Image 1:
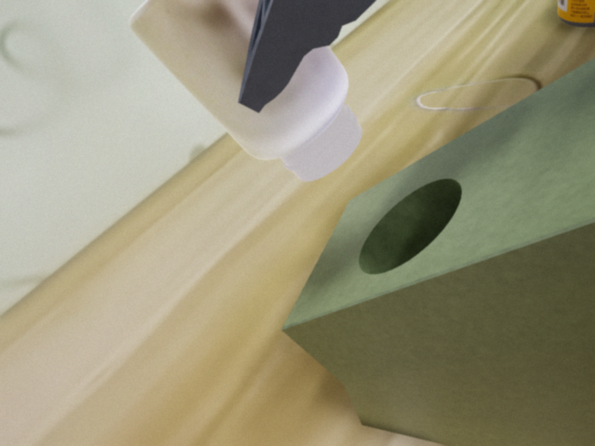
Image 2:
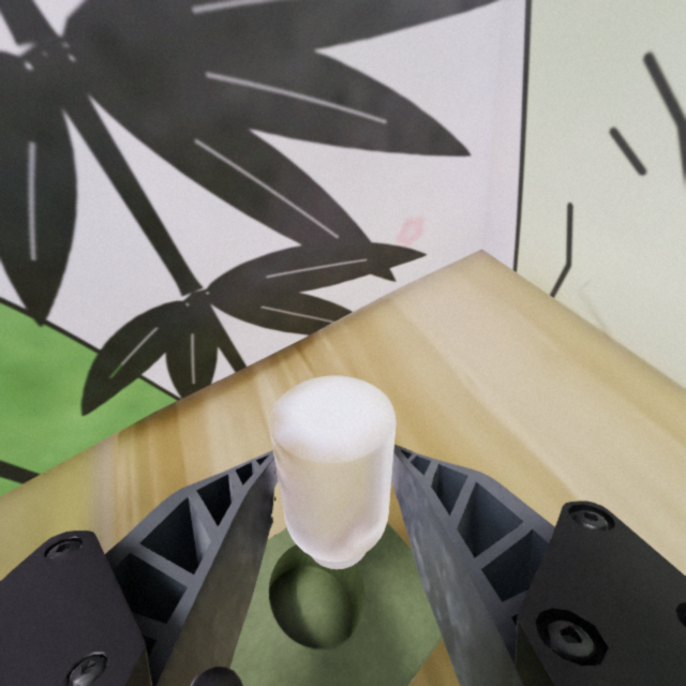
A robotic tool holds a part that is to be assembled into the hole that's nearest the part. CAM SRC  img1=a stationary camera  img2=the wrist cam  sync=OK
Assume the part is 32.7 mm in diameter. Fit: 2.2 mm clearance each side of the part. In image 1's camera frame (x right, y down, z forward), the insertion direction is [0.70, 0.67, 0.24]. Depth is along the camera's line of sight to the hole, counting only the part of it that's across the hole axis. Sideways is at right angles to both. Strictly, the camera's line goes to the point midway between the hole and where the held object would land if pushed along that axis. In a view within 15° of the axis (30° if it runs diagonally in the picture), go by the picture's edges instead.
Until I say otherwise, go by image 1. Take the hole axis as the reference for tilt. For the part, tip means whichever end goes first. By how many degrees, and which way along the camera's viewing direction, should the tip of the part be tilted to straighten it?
15° toward the camera
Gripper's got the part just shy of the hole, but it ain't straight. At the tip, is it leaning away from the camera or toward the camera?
Away
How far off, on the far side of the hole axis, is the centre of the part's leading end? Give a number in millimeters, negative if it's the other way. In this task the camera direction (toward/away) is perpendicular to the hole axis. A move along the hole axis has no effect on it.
-0.3
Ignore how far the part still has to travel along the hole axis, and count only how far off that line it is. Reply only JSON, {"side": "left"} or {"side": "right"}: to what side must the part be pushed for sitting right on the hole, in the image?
{"side": "right"}
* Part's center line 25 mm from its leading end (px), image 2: (335, 487)
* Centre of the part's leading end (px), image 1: (328, 151)
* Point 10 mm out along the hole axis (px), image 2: (323, 574)
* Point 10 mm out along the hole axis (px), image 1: (384, 201)
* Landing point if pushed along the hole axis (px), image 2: (318, 584)
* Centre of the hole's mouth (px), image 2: (318, 588)
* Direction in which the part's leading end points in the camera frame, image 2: [0.02, 0.85, 0.52]
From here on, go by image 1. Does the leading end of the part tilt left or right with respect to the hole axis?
Left
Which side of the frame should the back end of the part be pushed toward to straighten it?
Left
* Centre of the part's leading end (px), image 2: (337, 535)
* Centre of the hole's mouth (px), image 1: (407, 225)
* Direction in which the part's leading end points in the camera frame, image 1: [0.61, 0.63, 0.49]
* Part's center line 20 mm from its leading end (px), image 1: (282, 96)
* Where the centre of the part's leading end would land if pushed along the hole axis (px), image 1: (403, 228)
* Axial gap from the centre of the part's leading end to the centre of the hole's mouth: 31.7 mm
